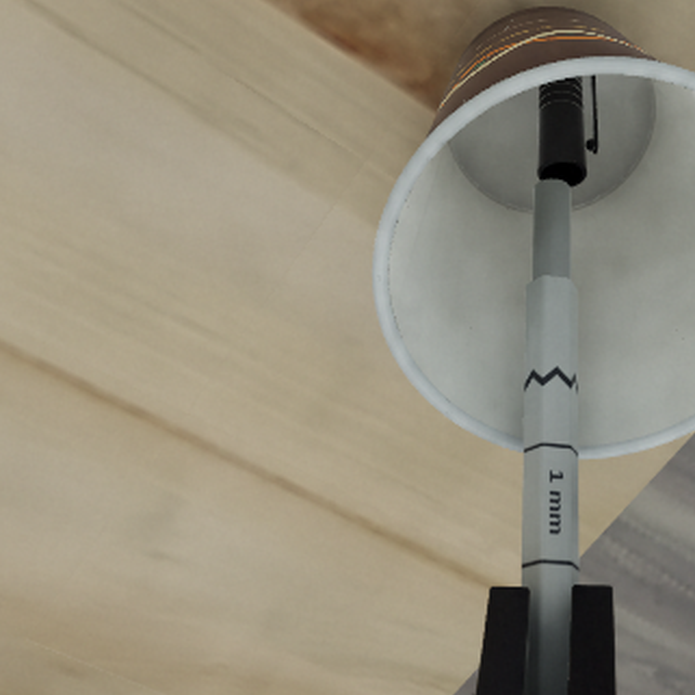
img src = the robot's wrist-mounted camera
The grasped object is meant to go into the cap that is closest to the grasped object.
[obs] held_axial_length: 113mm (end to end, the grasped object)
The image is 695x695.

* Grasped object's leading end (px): [552, 189]
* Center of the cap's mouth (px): [562, 174]
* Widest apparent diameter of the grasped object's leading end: 37 px
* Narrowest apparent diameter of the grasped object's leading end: 21 px
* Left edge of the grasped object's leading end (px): [533, 189]
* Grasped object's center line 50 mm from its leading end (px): [551, 384]
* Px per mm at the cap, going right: 4.0
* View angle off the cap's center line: 54°
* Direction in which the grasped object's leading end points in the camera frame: [0.01, -0.82, 0.58]
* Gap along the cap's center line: 6.6 mm
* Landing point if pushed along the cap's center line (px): [551, 167]
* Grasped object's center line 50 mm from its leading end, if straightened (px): [554, 384]

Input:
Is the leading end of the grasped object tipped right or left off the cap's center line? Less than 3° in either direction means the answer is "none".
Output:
none

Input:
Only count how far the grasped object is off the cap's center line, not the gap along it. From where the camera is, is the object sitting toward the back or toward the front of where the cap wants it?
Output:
front

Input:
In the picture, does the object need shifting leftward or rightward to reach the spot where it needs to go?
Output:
It needs shifting rightward.

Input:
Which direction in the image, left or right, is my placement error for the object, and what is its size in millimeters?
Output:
Left, 2.5 mm
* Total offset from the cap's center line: 4.0 mm
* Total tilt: 1°
